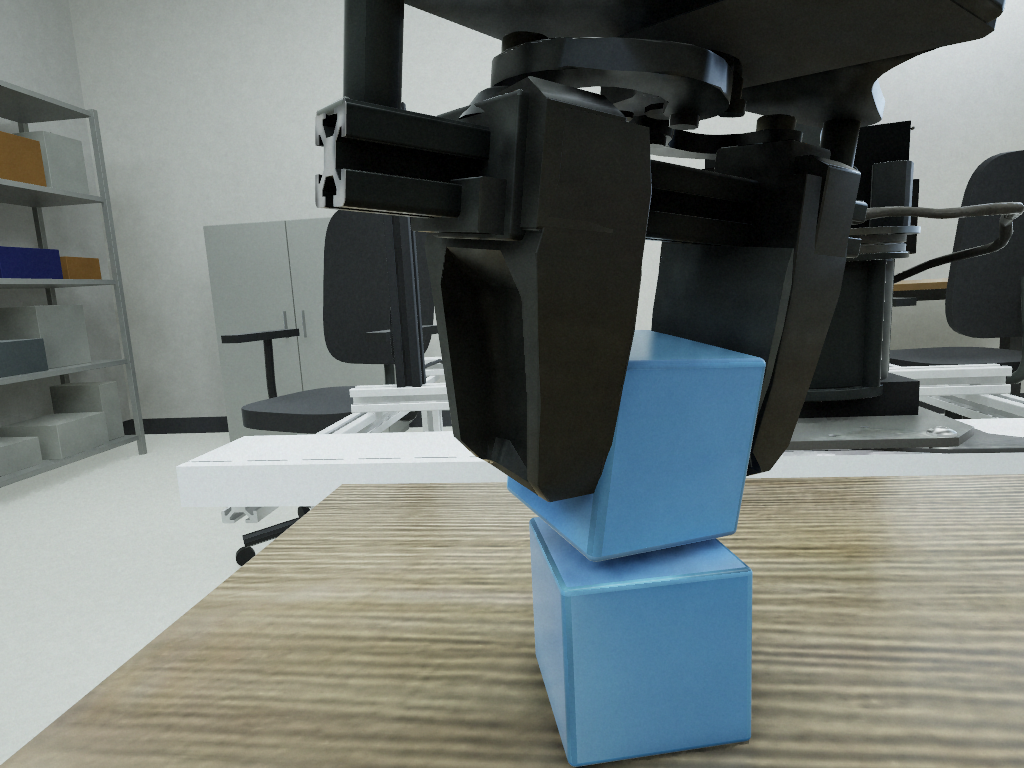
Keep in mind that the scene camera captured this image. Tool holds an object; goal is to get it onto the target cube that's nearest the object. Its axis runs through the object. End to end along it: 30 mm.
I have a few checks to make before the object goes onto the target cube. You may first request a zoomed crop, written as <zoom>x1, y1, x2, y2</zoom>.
<zoom>480, 150, 970, 640</zoom>
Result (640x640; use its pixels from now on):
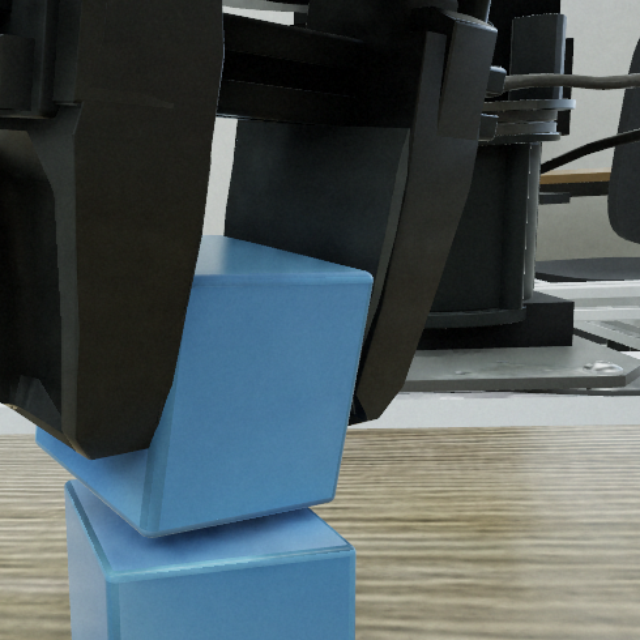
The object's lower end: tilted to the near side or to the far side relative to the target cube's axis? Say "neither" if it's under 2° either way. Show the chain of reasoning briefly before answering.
Lower end at (176,472)
20 mm back along its center line: (195,327)
If it were straight, that would be at (172,324)
The difference has a component of 1.6 px to the near side
At about 1.43 px/mm, that's 1.6 / 1.43 = 1.1 mm
Its top leans asin(1.1 / 20) = 3° that way, so its lower end points to the far side
Answer: Far side
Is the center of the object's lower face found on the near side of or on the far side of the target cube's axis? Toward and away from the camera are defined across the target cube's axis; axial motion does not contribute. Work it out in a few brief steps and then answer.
Lower end at (176,472), target cube at (193,508)
Gap along the axis ≈ 4.1 mm
Pushed straight on, it lands at (177,502)
Its miss has a component of 6.0 px to the far side
Scale that way ≈ 3.04 px/mm
Offset = 6.0 / 3.04 = 2.0 mm
Answer: Far side
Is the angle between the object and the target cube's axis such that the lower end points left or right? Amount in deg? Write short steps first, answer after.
Lower end at (176,472)
20 mm back along its center line: (195,327)
If it were straight, that would be at (172,324)
The difference has a component of 22.5 px right
At about 7.94 px/mm, that's 22.5 / 7.94 = 2.8 mm
Its top leans asin(2.8 / 20) = 8° that way, so its lower end points left
Answer: 8° left
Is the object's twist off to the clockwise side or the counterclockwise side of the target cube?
counterclockwise
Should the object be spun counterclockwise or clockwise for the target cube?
Clockwise
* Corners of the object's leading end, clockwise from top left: (30,444), (197,422), (338,504), (146,544)
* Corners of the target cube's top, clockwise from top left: (61,478), (258,459), (363,547), (105,577)
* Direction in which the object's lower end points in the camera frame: [-0.08, 0.97, 0.23]
